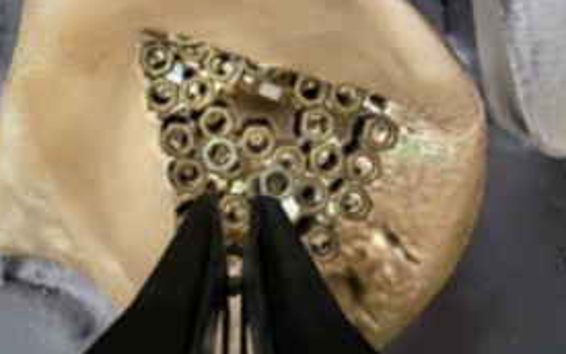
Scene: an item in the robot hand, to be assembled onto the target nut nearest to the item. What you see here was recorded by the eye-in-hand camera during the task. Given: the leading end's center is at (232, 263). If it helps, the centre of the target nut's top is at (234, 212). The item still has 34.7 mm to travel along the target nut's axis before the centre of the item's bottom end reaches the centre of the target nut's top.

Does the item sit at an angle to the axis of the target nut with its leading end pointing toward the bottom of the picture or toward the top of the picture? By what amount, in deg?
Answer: Unclear from this view: somewhere between 15° up and 14° down. I'd look again from closer, or from another side.
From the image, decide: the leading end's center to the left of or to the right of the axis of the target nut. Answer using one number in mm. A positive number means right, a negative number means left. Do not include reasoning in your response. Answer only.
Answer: -0.1
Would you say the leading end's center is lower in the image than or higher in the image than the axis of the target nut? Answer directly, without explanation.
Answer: lower
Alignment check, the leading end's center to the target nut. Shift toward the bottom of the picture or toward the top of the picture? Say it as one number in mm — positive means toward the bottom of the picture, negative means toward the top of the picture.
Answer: -2.3
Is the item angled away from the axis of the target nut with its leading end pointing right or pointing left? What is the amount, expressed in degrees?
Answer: Hard to tell from this view: somewhere between 8° left and 22° right. A closer look or another angle would help.
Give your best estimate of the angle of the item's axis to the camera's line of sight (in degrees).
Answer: 19°
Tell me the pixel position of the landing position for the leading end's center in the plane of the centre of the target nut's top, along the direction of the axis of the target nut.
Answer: (234, 223)
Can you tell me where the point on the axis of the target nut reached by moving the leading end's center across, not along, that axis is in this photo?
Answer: (233, 249)
